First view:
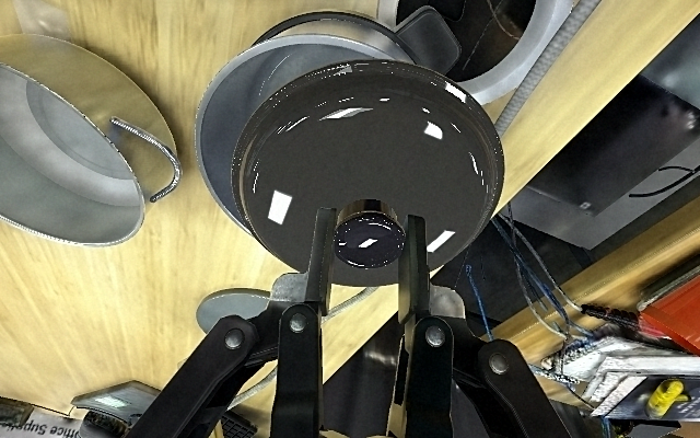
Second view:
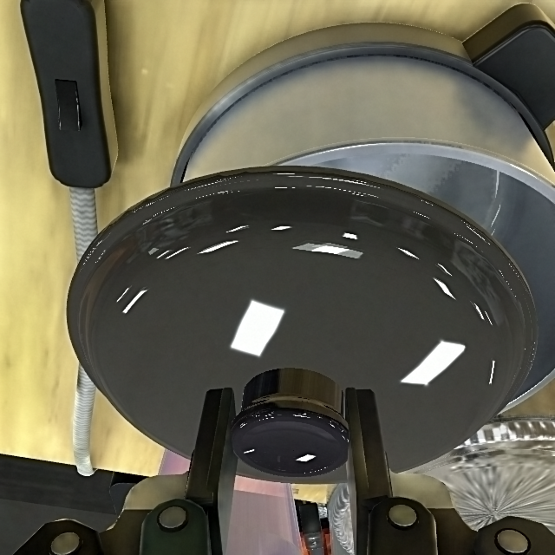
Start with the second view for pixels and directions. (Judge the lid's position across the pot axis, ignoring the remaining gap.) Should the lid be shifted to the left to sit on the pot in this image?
No

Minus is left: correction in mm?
20.8 mm

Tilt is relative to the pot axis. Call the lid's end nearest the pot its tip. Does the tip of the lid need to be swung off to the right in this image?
No.

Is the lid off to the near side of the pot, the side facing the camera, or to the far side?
near

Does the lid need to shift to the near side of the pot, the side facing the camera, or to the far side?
far
